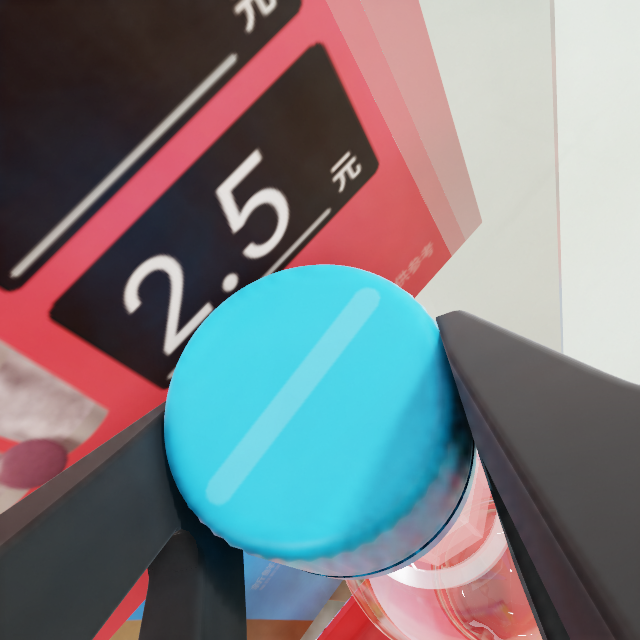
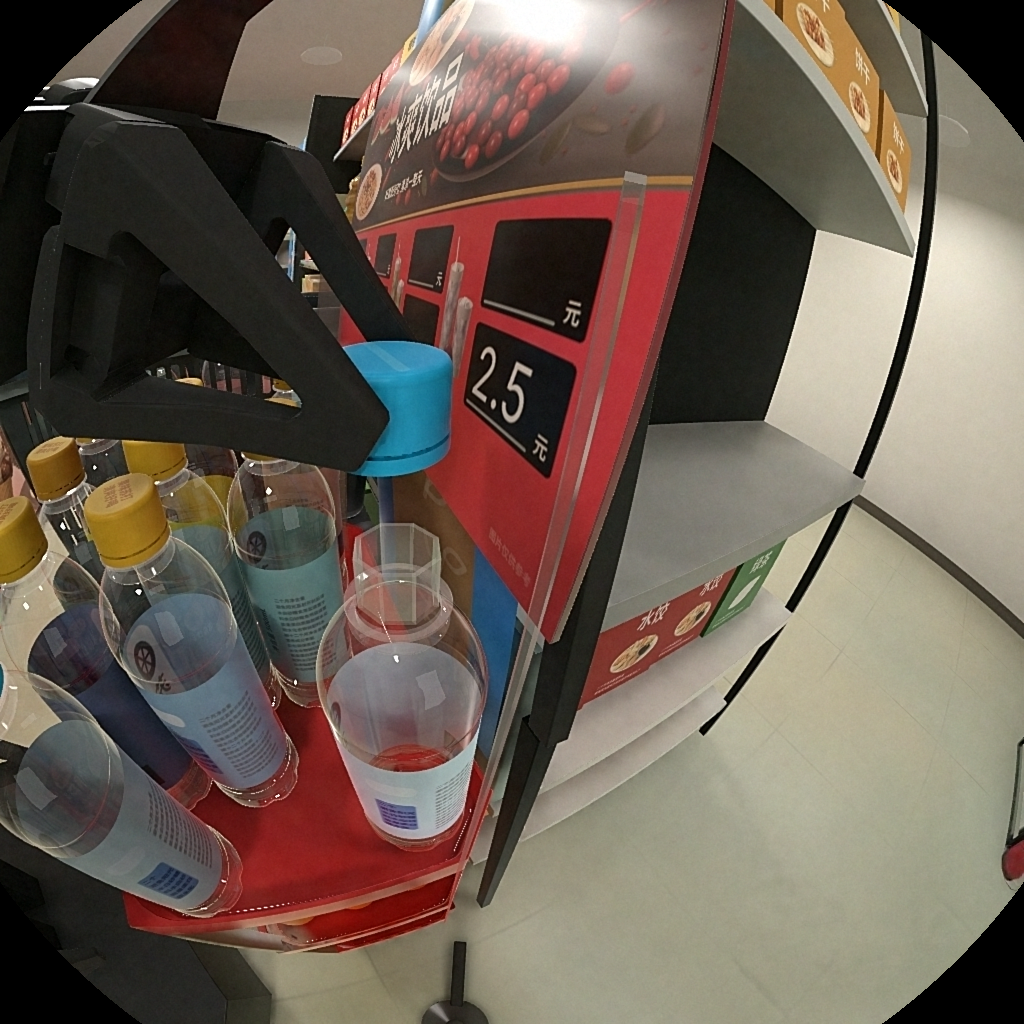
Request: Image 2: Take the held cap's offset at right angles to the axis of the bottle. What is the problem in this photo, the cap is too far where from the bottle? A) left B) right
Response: A
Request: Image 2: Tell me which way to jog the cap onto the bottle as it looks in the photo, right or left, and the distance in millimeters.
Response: Right, 2.7 millimeters
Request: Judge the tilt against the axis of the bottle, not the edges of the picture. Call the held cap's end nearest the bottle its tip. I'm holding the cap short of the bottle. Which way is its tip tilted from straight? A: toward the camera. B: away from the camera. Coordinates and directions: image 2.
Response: B
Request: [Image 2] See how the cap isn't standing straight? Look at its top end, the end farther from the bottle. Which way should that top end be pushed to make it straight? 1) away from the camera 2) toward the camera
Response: 1
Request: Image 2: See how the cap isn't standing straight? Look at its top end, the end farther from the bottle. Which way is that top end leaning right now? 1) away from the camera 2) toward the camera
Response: 2
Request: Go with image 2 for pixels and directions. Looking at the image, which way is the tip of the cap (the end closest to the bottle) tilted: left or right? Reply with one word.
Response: right
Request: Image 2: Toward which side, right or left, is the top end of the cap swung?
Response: left
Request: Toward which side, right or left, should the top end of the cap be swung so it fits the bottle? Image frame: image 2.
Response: right
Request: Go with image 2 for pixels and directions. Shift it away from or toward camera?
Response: Toward
